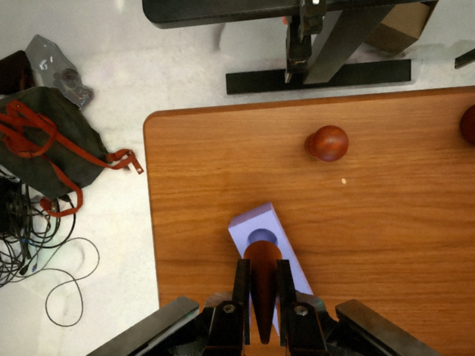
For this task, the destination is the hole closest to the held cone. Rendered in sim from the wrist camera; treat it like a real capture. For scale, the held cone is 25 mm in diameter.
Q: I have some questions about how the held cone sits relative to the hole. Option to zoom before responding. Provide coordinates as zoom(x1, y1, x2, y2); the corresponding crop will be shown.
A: zoom(170, 156, 370, 356)
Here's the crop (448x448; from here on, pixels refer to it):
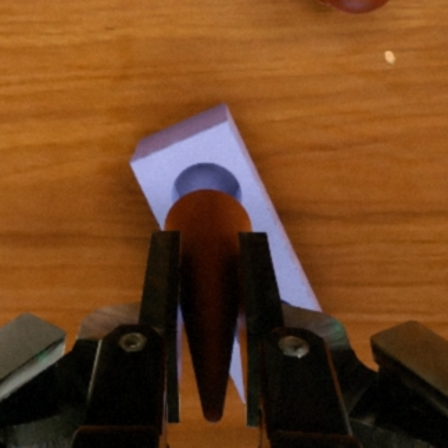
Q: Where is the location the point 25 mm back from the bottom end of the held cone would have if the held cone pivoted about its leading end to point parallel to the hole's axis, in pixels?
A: (207, 270)
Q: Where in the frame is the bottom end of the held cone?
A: (207, 231)
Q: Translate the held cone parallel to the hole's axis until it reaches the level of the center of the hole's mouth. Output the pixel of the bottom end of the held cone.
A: (208, 173)
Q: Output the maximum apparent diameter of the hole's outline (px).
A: 71 px
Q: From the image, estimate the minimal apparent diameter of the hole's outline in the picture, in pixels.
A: 68 px
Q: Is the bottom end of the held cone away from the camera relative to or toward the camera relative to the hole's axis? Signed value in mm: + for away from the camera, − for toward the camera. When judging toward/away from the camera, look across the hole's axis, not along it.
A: -9.1
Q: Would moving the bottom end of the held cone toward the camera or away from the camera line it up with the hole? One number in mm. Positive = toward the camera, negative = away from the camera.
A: -9.1
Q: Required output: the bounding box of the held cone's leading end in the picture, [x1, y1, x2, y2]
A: [164, 189, 252, 273]
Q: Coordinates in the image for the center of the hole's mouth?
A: (206, 197)
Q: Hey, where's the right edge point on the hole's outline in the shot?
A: (242, 198)
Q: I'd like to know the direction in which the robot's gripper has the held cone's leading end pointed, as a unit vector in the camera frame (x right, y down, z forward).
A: [0.08, -0.11, 0.99]
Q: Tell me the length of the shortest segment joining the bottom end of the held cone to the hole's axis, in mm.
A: 9.1 mm
